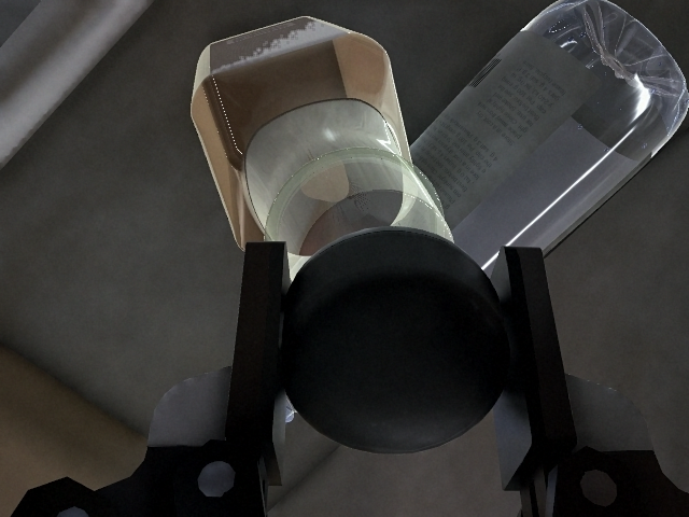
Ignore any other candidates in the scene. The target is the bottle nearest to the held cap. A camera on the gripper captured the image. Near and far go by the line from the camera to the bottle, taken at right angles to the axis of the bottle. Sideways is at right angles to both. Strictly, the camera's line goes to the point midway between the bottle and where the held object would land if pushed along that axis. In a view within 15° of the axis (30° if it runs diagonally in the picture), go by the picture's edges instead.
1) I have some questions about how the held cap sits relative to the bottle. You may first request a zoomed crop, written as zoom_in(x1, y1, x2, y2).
zoom_in(230, 110, 610, 490)
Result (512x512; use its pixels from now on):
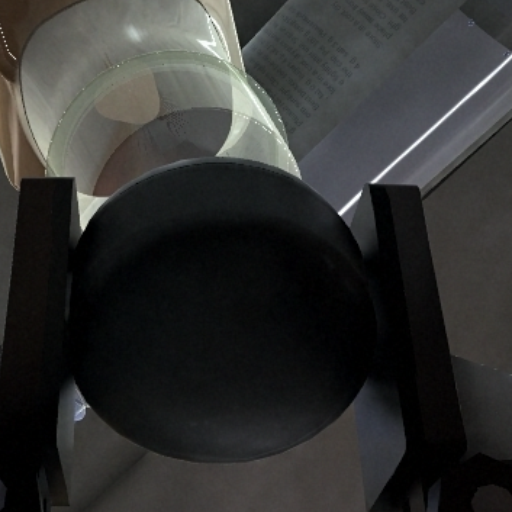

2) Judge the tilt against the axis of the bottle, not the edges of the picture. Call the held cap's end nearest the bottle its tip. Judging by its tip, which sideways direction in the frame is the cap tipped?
Right

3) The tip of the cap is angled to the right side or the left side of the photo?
It is angled to the right side.

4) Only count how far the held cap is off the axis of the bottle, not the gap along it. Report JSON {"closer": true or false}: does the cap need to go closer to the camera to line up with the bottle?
{"closer": true}

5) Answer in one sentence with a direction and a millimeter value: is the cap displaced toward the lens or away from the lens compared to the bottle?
It is displaced 8 mm away from the lens.
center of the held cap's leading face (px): (214, 284)
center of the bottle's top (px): (199, 214)
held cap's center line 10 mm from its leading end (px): (218, 326)
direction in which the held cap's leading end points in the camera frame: [0.00, -0.46, 0.89]
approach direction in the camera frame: [-0.18, -0.38, 0.91]
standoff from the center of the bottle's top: 5 mm
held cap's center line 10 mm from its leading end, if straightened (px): (232, 320)
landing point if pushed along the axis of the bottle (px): (205, 267)
